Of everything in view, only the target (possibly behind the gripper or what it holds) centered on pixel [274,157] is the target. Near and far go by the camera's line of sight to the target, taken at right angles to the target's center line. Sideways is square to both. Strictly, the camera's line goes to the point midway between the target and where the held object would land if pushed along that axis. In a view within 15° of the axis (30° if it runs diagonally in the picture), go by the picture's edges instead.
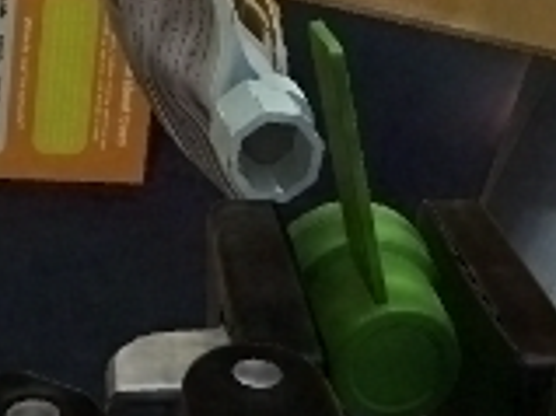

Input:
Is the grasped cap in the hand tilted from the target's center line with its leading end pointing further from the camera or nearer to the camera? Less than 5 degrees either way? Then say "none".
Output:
none

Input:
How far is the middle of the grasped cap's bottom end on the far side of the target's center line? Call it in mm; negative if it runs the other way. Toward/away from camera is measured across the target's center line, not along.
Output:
3

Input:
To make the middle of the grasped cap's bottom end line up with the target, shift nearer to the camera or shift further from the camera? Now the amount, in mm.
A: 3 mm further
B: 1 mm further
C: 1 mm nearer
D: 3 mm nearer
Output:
D

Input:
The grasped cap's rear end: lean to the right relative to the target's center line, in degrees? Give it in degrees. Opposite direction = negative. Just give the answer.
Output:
0
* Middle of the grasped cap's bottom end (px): (344, 276)
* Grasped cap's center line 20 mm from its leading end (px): (399, 370)
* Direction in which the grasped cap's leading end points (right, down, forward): [-0.10, -0.33, 0.94]
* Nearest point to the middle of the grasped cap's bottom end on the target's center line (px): (330, 255)
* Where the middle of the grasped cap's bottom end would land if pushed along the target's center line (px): (286, 176)
